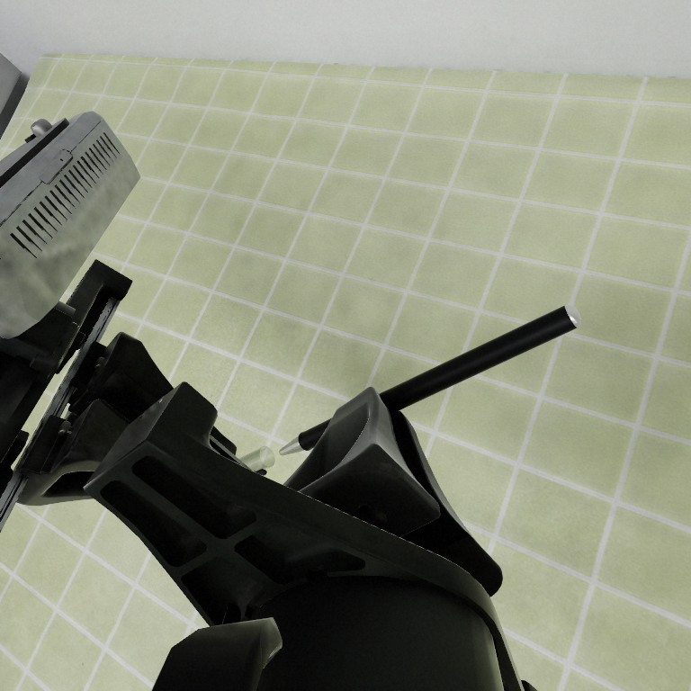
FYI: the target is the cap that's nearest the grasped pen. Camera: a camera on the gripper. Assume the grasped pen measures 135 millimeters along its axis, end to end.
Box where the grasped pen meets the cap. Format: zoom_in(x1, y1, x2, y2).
zoom_in(240, 400, 340, 500)
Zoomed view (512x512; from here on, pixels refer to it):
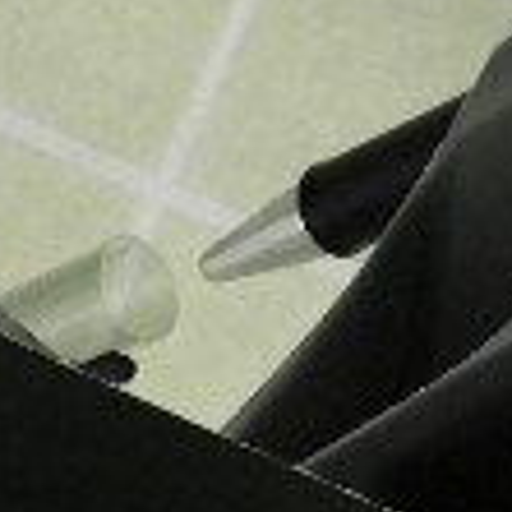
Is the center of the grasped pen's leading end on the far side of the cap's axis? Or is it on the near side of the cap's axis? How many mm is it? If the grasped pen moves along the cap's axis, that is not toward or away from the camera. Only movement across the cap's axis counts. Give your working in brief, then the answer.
Leading end at [210, 267], cap at [139, 288]
Gap along the axis ≈ 1.5 mm
Pushed straight in, it lands at [198, 273]
Its miss has a component of 60.8 px to the far side
Scale that way ≈ 7.58 px/mm
Offset = 60.8 / 7.58 = 8.0 mm
Final answer: 8.0 mm to the far side
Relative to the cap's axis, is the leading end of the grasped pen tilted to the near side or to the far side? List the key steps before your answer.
If it were straight, the grasped pen would be seen about 51° from end-on
It's seen about 46° from end-on
Its back end leans 51 - 46 = 5° to the near side, so its leading end points to the far side
Final answer: far side
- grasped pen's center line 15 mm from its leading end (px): [329, 212]
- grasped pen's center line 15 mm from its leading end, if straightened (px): [337, 209]
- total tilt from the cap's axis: 5°
